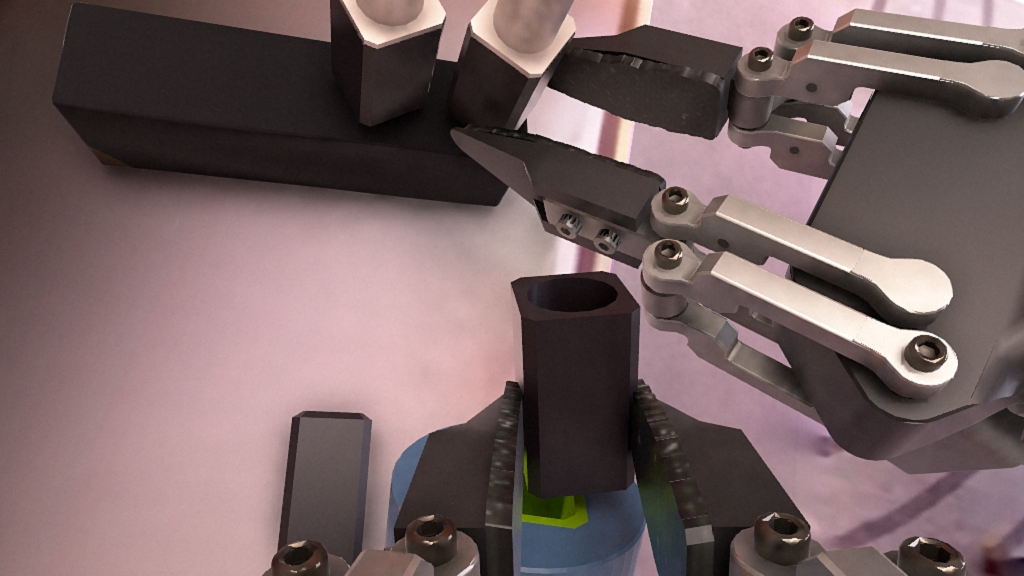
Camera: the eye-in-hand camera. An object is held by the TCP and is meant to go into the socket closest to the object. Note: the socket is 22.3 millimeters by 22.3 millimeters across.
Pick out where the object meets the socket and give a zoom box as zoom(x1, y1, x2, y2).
zoom(340, 176, 740, 576)
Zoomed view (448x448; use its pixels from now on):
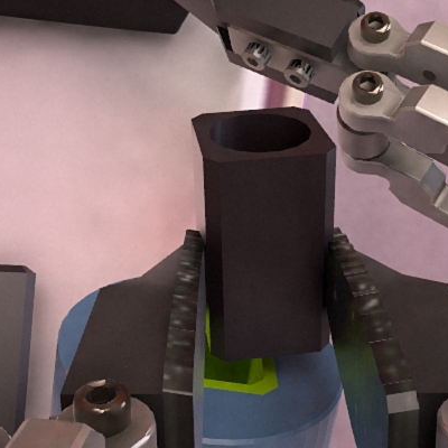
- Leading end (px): (261, 327)
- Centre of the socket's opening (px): (201, 342)
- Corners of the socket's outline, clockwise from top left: (147, 303), (257, 319), (265, 387), (136, 369)
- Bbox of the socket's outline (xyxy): [136, 303, 265, 387]
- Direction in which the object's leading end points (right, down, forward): [0.04, 0.93, 0.37]
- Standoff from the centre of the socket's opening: 5.4 mm
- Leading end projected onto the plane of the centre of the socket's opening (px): (256, 353)
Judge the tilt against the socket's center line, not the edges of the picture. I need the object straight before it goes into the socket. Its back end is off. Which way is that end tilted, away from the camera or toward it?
Toward the camera.
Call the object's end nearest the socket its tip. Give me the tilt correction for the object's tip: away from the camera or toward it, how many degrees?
Toward the camera, 8°
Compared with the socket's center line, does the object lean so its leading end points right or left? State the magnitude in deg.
Right, 9 deg
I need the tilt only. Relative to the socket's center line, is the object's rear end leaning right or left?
Left
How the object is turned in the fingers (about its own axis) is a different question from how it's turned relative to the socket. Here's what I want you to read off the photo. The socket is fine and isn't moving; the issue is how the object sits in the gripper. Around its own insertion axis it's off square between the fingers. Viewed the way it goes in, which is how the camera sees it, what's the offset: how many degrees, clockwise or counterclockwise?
8 degrees counterclockwise
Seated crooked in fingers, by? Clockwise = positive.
-8°
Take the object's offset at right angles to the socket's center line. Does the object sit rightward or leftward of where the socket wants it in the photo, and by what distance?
Rightward, 10.3 mm
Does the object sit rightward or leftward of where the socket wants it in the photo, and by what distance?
Rightward, 10.3 mm
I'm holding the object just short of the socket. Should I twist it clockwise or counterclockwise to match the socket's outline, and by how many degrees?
Clockwise, 8 degrees.
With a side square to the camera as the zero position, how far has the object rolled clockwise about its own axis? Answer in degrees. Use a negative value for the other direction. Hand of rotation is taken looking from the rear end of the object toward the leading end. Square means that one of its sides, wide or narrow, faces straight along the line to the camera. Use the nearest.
-11
